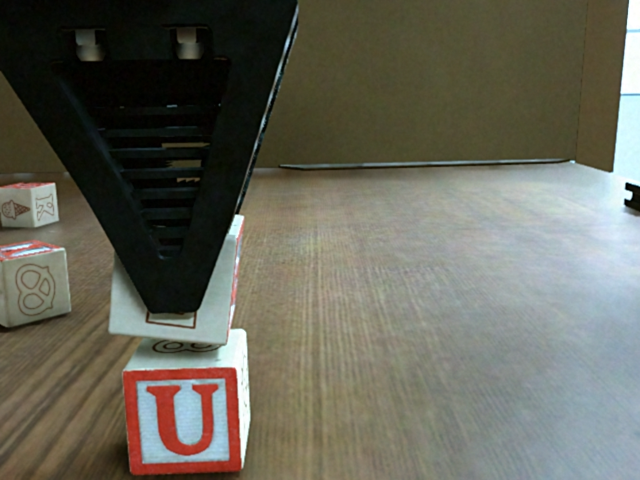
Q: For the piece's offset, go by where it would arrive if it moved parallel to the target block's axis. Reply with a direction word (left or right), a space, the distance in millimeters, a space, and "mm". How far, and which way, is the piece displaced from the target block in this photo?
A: left 2.9 mm
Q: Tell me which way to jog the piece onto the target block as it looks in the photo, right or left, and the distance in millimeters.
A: Right, 2.9 millimeters
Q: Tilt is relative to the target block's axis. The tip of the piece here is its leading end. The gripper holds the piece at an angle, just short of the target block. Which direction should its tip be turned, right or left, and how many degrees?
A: Right, 8 degrees
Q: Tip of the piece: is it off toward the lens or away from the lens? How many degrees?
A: Away from the lens, 2°
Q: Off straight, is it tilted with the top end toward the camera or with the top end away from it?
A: Top toward
